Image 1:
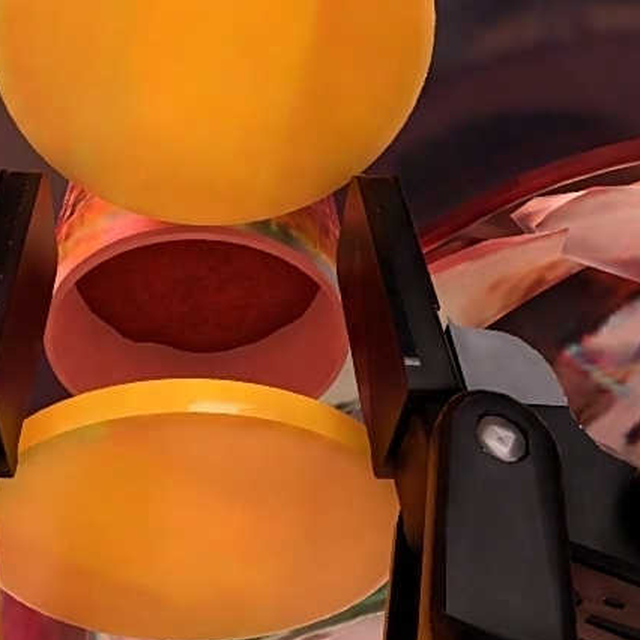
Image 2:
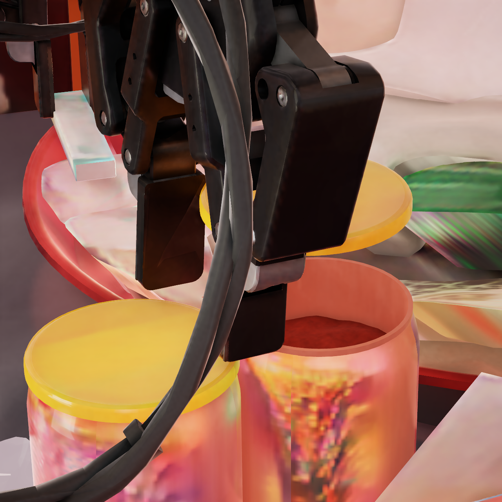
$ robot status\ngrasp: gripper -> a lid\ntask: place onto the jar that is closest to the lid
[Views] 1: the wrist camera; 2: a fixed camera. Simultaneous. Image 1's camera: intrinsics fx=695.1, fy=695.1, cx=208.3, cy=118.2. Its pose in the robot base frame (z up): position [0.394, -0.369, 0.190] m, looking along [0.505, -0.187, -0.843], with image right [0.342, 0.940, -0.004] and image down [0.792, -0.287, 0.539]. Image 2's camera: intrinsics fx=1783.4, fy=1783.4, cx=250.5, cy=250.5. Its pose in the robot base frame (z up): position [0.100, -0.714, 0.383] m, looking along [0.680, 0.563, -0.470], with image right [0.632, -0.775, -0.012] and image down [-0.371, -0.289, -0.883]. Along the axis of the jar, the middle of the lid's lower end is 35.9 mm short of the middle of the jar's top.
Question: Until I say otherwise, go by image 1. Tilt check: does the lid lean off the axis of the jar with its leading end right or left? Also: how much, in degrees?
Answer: left, 1°
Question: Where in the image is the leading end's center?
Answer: [191, 516]
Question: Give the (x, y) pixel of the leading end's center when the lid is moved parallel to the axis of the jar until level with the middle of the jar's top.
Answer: [195, 331]
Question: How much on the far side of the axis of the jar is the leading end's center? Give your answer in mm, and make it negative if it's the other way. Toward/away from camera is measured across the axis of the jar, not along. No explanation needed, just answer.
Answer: -4.9
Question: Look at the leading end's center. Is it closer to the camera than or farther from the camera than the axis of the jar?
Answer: closer
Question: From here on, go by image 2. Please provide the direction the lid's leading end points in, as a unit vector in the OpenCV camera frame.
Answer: [0.02, 0.89, 0.46]
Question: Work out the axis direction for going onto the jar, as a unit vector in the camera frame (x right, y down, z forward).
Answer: [0.01, 0.88, 0.47]
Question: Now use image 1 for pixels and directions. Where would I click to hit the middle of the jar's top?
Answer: [196, 347]
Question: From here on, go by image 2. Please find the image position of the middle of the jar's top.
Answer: [318, 302]
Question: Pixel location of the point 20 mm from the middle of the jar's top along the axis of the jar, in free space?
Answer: [318, 247]
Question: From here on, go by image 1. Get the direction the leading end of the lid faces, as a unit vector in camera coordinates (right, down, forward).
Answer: [-0.01, -0.54, 0.84]
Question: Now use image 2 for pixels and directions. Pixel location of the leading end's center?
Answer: [305, 206]
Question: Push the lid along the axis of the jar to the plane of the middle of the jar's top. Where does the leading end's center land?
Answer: [305, 306]
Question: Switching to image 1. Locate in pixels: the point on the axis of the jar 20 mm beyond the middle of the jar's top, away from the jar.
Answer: [194, 439]
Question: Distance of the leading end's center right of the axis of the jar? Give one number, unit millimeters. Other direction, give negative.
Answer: -0.3
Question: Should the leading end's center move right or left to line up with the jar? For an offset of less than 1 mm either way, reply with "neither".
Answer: neither
